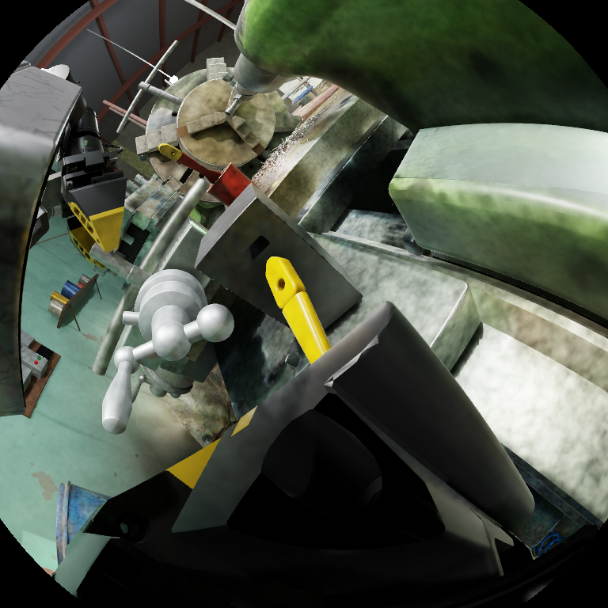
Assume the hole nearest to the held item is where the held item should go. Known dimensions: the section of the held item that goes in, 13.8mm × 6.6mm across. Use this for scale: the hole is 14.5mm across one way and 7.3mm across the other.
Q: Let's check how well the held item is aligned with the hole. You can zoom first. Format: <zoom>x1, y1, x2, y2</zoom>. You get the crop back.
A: <zoom>190, 190, 370, 370</zoom>
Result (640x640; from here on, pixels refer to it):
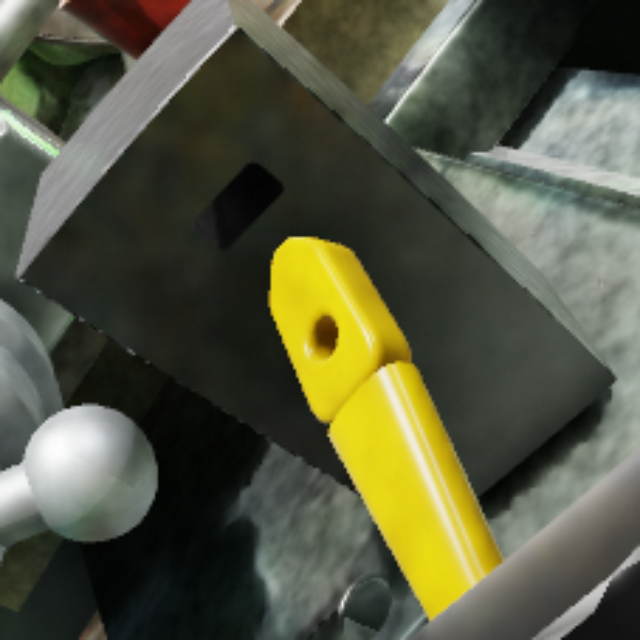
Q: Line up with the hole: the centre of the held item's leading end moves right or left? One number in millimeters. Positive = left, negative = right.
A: 6.5
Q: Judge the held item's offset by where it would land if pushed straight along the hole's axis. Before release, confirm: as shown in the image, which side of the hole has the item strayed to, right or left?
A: Right
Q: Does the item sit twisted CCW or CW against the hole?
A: It sits twisted 15° CCW.
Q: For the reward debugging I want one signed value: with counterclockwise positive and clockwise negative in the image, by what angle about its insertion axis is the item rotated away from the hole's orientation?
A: 15°
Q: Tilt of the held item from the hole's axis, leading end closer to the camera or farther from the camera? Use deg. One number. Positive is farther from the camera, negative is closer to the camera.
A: -17
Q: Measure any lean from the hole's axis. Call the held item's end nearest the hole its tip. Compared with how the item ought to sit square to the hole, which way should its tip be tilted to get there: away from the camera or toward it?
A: Away from the camera
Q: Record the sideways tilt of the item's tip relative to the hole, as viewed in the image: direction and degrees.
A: Left, 8°
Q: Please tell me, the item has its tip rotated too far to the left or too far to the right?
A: Too far to the left.
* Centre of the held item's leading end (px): (295, 249)
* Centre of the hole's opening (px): (237, 206)
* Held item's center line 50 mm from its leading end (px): (455, 568)
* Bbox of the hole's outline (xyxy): [188, 158, 287, 253]
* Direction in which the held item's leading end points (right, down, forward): [-0.40, -0.76, 0.51]
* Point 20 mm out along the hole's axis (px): (250, 270)
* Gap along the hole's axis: 18.5 mm
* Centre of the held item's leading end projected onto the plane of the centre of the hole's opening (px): (278, 192)
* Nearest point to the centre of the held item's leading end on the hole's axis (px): (249, 265)
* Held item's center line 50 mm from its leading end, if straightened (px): (375, 507)
